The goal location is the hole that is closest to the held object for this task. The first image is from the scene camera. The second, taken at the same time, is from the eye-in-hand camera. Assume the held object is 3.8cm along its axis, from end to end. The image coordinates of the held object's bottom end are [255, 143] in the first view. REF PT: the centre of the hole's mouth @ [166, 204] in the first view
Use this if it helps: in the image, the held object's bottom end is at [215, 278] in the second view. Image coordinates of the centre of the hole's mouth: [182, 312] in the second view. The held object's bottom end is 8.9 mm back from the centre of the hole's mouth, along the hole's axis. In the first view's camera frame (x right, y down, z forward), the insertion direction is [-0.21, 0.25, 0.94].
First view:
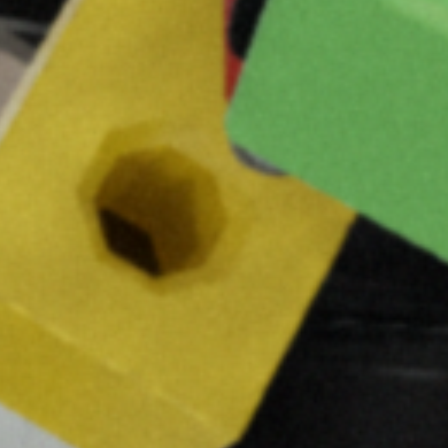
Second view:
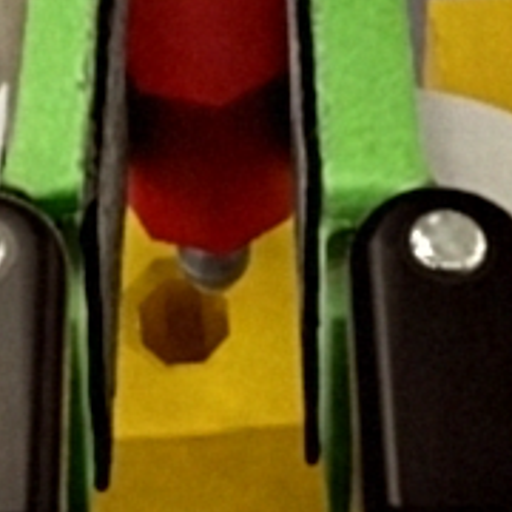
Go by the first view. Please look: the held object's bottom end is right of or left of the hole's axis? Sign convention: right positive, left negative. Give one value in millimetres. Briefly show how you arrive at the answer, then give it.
Leading end at [255, 143], hole at [166, 204]
Gap along the axis ≈ 8.9 mm
Pushed straight in, it lands at [216, 181]
Its miss has a component of 51.0 px right
Scale that way ≈ 14.06 px/mm
Offset = 51.0 / 14.06 = 3.6 mm
Answer: +3.6
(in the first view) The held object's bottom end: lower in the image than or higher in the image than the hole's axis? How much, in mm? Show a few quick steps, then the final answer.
Leading end at [255, 143], hole at [166, 204]
Gap along the axis ≈ 8.9 mm
Pushed straight in, it lands at [216, 181]
Its miss has a component of 26.9 px up in the image
Scale that way ≈ 14.0 px/mm
Offset = 26.9 / 14.0 = 1.9 mm
Answer: higher, 1.9 mm
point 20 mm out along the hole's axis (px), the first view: [254, 118]
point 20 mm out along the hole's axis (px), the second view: [171, 188]
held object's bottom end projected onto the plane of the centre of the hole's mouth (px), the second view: [218, 331]
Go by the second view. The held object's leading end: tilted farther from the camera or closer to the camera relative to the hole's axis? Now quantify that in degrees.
farther, 1°
